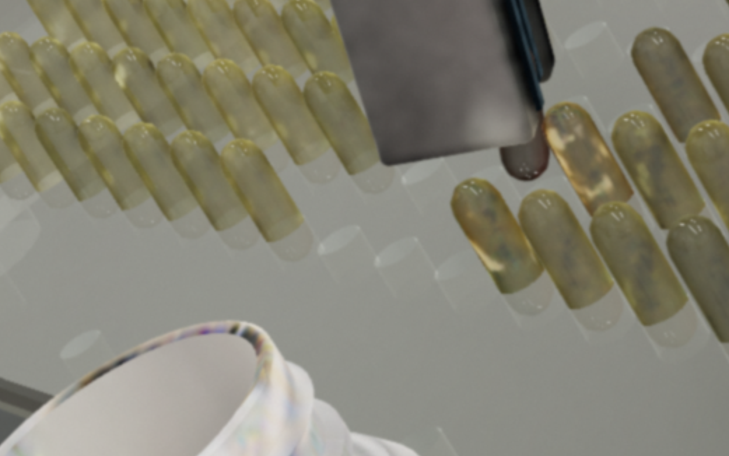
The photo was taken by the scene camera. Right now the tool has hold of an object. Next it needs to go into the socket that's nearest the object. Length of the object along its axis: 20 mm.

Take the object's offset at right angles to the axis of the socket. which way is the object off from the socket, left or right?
left
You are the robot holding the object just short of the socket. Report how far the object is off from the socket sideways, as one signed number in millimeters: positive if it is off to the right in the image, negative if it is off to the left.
-0.8 mm
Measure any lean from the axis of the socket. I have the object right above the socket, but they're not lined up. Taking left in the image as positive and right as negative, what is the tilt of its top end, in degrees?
-18°
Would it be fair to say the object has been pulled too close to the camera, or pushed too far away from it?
pulled
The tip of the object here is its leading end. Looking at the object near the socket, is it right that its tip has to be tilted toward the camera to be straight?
Yes
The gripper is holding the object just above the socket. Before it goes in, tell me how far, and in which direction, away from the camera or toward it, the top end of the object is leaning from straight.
8 degrees, toward the camera
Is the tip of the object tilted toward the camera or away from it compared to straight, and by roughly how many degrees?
Away from the camera, 8°
